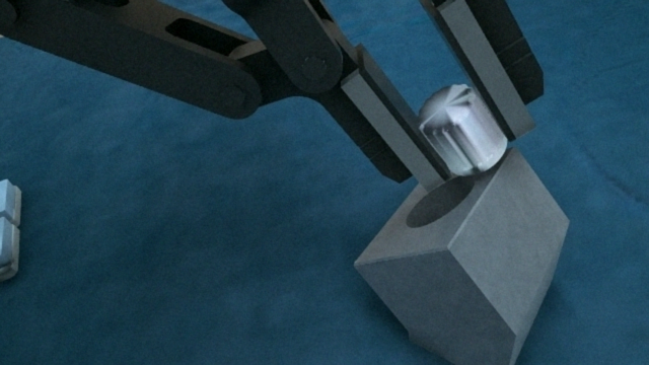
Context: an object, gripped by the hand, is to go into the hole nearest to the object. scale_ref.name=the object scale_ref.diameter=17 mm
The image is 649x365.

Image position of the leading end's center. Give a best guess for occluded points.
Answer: (475, 149)
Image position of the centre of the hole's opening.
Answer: (439, 200)
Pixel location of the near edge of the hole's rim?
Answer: (446, 214)
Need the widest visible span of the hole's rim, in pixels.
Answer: 83 px
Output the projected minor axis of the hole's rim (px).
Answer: 28 px
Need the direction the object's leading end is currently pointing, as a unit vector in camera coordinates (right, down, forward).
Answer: [0.62, 0.53, 0.58]
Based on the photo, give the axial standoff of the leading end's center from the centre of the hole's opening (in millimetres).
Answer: 5.6 mm
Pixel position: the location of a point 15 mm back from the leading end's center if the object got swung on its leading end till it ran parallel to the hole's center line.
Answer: (441, 104)
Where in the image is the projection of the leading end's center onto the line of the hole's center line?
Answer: (427, 185)
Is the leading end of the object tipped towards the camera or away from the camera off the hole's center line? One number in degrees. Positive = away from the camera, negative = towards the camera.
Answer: 28
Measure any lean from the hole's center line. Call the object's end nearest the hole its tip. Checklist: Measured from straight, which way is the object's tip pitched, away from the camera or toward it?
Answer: The tip is pitched 28° away from the camera.
